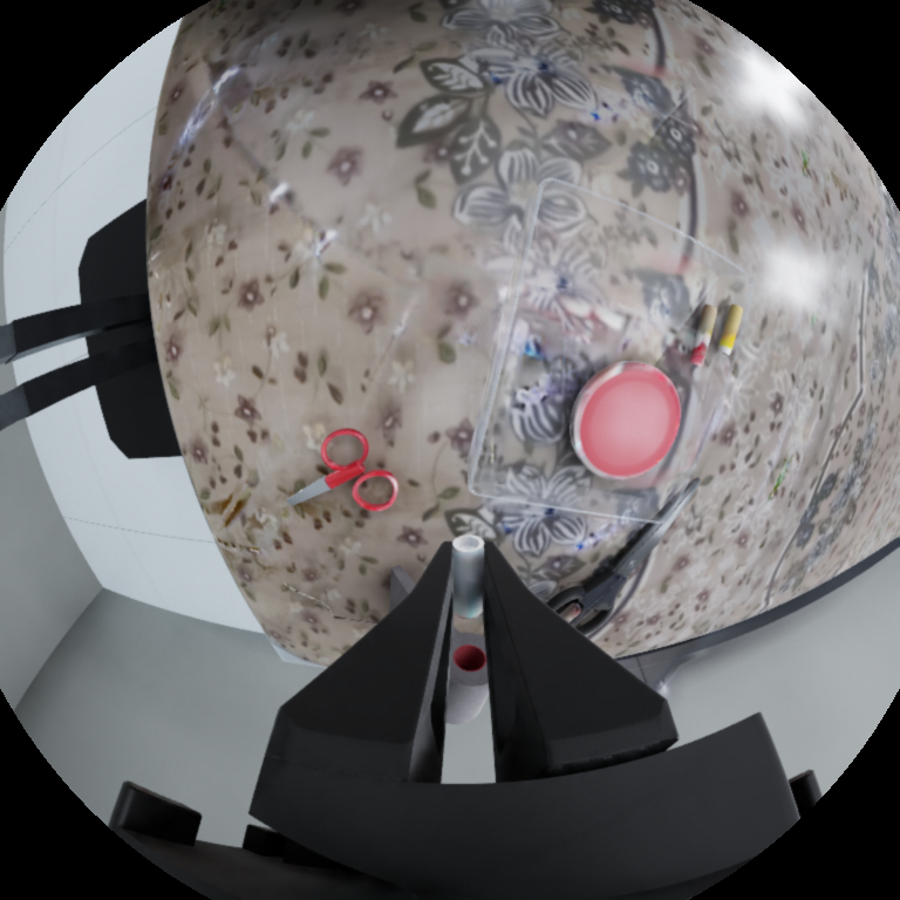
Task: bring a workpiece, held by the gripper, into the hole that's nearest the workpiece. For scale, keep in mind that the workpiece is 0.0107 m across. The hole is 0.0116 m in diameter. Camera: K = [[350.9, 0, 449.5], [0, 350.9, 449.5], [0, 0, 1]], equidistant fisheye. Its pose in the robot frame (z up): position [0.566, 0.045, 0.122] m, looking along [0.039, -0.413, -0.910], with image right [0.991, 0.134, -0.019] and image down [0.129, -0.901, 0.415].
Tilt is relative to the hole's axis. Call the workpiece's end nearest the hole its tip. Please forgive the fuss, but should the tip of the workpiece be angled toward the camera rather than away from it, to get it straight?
No
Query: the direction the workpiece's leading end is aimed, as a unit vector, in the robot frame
[0.16, -0.98, 0.09]
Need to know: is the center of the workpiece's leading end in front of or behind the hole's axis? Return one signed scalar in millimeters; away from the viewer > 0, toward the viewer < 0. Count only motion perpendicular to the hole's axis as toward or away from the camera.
+3.8
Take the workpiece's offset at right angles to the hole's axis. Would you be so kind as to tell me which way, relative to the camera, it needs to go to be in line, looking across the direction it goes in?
Toward the camera
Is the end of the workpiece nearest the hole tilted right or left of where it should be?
right
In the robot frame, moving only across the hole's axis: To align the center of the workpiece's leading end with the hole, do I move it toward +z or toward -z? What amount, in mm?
5.1 mm +z
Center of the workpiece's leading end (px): [467, 609]
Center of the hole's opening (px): [469, 658]
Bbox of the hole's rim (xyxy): [454, 646, 484, 670]
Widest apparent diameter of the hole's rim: 31 px
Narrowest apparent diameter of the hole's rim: 24 px
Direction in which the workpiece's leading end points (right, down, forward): [0.02, 0.94, 0.33]
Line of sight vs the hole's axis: 33°
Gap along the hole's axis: 23.7 mm
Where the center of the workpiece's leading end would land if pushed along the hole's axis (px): [457, 646]
